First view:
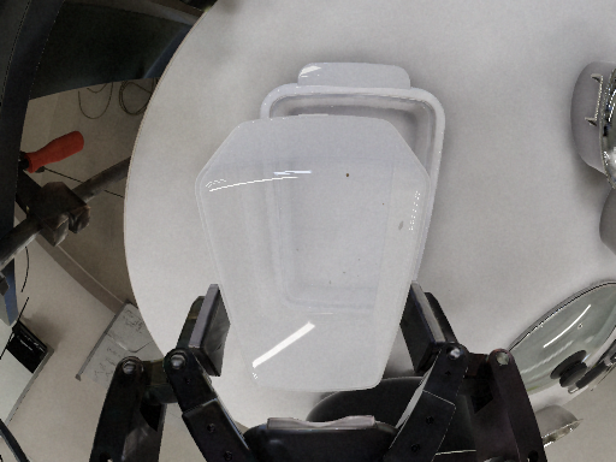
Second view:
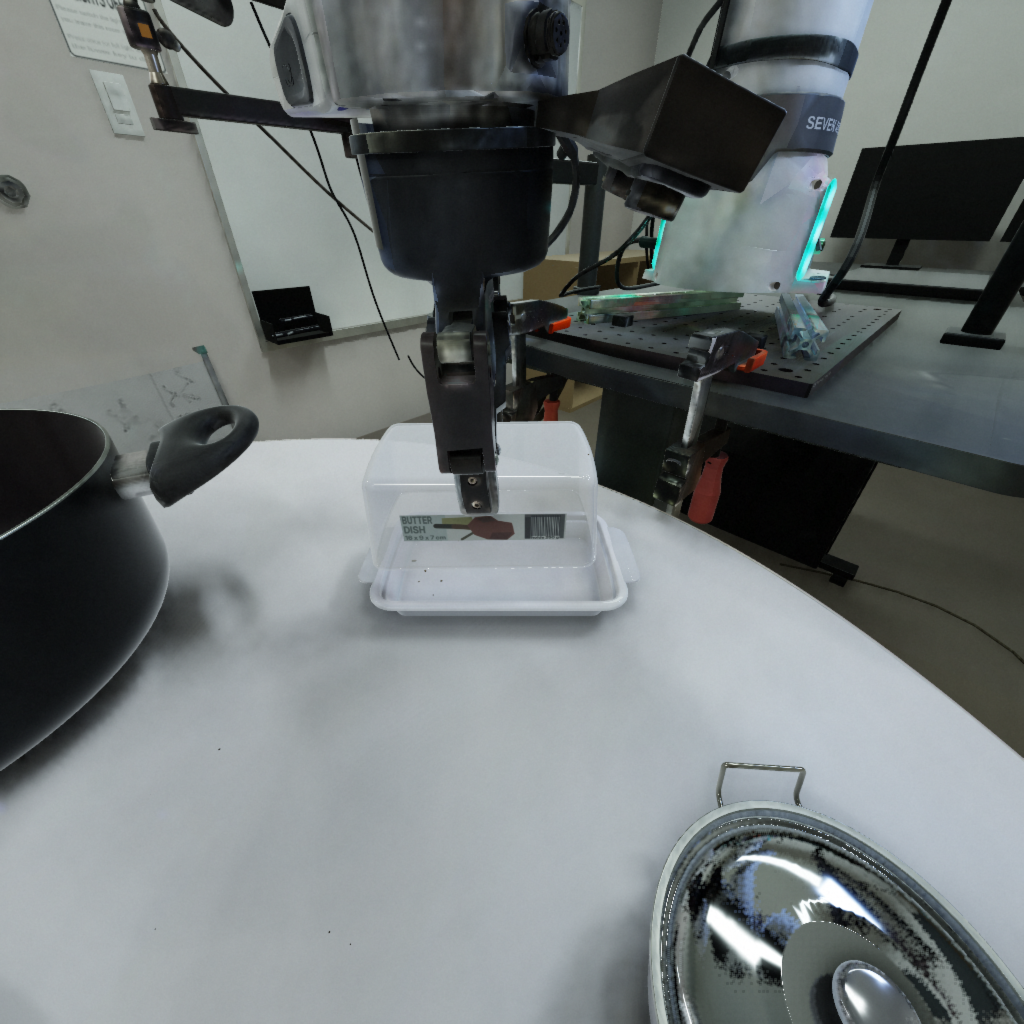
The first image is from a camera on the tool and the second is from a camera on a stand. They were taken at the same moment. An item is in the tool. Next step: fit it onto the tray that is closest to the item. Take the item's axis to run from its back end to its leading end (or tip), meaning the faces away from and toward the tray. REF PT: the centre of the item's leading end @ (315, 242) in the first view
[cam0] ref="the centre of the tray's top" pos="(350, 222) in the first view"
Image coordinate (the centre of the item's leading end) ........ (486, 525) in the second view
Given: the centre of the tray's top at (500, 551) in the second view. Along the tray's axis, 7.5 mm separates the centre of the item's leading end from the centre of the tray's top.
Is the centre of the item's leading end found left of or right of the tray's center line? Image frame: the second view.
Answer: Left
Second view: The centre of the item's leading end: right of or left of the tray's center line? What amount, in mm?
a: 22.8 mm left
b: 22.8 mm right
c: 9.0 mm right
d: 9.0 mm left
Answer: d
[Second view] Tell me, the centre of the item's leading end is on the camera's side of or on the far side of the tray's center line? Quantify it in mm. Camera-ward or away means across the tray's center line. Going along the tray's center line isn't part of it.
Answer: Far side, 20.5 mm
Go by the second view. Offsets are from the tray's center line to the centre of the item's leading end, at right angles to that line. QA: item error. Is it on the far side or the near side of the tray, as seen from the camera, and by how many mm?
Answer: Far side, 20.5 mm
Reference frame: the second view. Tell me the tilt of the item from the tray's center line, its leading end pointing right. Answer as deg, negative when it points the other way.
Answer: 1
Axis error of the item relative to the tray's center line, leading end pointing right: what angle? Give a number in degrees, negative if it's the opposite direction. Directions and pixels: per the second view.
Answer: 1
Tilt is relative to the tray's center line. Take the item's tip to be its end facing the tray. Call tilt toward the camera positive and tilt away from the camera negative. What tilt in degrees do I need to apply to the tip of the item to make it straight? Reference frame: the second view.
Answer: +4°
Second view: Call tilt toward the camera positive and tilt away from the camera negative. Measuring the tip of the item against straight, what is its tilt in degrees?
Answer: -4°
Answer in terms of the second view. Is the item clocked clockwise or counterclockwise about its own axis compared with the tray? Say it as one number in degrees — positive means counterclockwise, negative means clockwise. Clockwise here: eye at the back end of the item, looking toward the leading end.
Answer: 0
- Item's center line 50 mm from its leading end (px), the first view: (314, 302)
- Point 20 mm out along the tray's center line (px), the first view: (351, 240)
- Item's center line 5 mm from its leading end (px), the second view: (486, 520)
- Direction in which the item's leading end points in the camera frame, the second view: [0.01, 0.79, 0.62]
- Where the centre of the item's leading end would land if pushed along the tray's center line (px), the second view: (486, 533)
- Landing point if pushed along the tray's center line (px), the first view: (316, 235)
